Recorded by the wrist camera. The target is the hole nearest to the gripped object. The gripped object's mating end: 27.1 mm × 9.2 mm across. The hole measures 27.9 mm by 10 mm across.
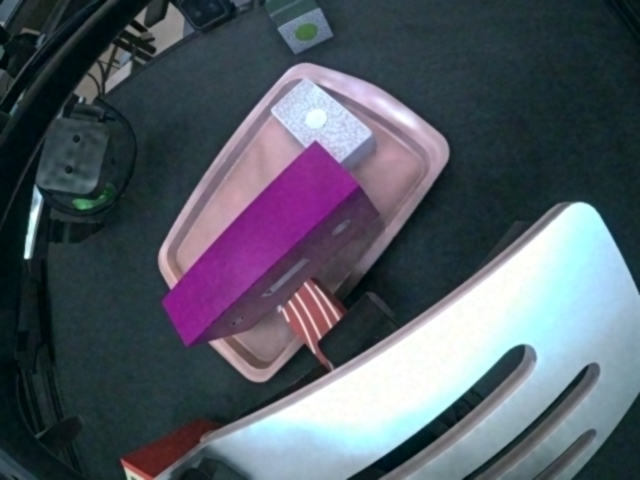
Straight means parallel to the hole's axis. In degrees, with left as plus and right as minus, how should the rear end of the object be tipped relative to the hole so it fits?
+3°

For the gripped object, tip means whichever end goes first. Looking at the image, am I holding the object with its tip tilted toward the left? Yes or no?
Yes

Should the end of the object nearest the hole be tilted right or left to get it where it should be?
right

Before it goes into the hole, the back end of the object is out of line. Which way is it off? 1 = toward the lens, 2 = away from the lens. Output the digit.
1
